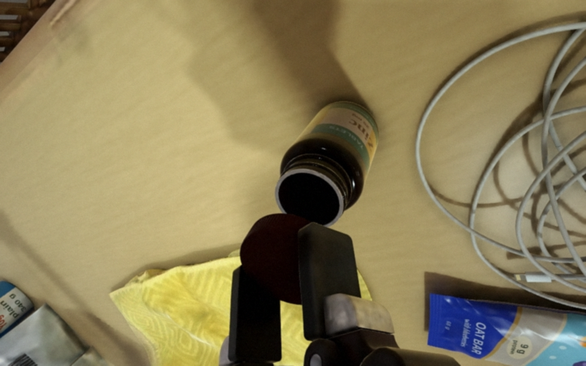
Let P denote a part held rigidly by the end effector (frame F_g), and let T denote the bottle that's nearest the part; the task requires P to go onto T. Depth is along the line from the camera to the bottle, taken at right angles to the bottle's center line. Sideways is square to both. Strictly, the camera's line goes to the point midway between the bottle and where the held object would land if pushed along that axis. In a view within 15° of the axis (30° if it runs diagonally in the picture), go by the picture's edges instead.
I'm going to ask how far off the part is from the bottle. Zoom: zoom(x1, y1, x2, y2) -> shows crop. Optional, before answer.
zoom(200, 90, 410, 300)
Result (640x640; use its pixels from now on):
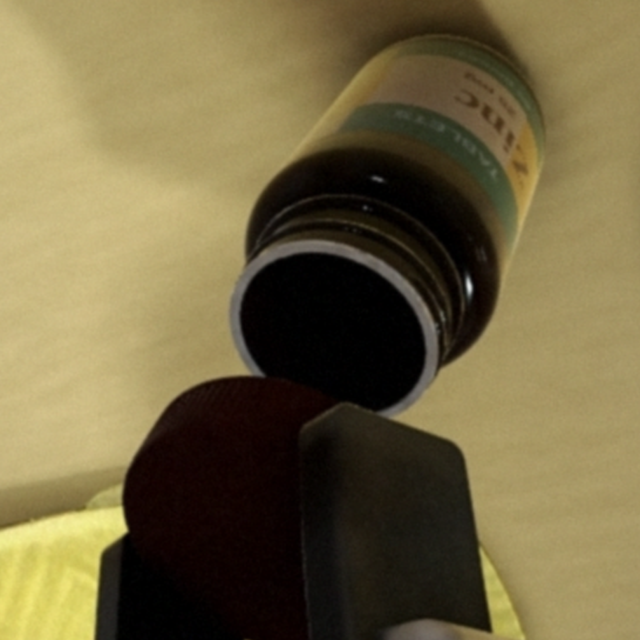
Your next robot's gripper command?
Shift the part 5.1 mm to the left and 4.3 mm toward the viewer. Then slide it straight on.
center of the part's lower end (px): [285, 494]
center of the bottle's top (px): [329, 338]
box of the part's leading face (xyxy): [152, 375, 431, 600]
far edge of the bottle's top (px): [292, 410]
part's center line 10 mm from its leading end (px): [258, 546]
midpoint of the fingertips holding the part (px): [265, 489]
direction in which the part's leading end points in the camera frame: [0.35, -0.52, 0.78]
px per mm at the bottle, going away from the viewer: 4.8
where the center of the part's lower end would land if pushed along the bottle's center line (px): [347, 371]
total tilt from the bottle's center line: 1°
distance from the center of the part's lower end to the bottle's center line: 6.6 mm
